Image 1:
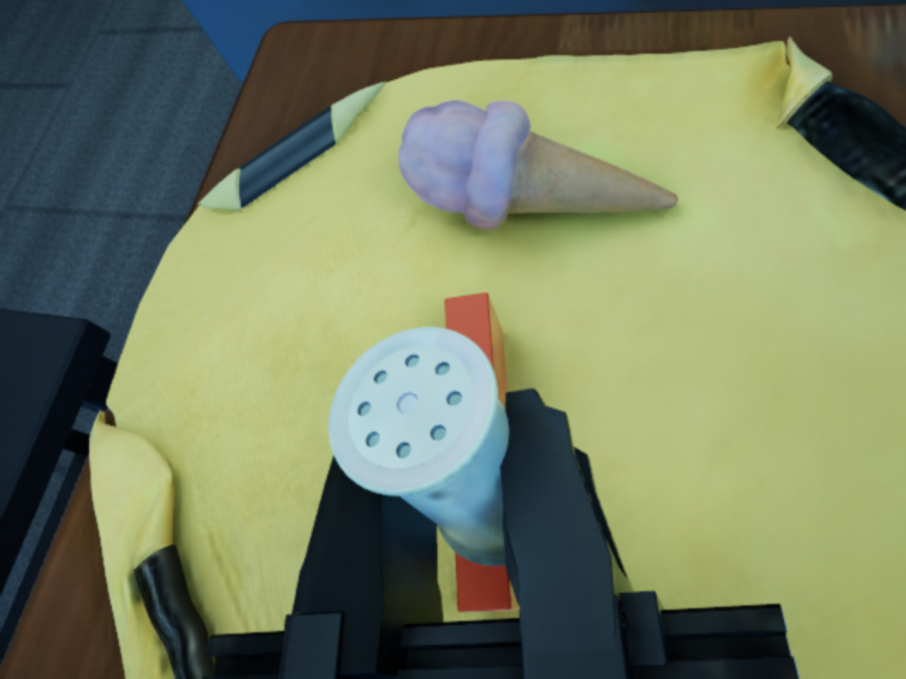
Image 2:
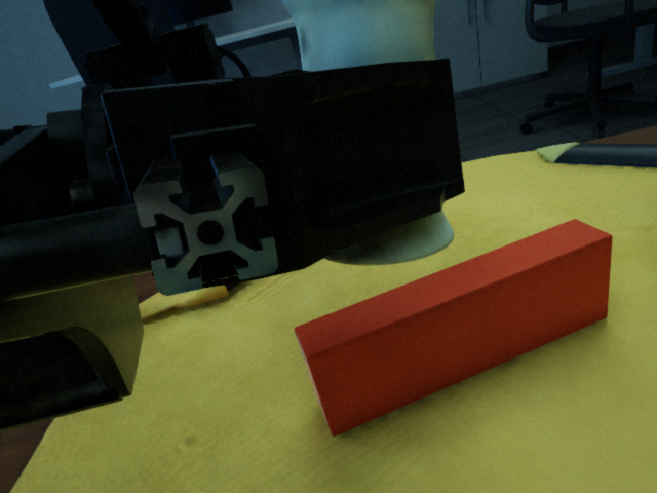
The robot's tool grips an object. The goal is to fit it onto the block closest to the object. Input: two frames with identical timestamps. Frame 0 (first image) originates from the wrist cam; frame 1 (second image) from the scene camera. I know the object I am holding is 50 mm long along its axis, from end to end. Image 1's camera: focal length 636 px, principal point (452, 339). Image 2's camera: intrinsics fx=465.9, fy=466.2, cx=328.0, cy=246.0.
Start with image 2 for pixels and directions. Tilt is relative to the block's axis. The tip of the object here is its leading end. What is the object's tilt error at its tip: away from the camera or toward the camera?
The tip is off by 10° toward the camera.
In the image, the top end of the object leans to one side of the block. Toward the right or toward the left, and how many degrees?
Toward the right, 5°
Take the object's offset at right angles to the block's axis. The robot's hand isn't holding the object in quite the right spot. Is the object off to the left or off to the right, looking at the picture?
It's off to the left.
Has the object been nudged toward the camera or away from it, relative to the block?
Toward it
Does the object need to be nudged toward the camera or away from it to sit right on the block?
Away from it
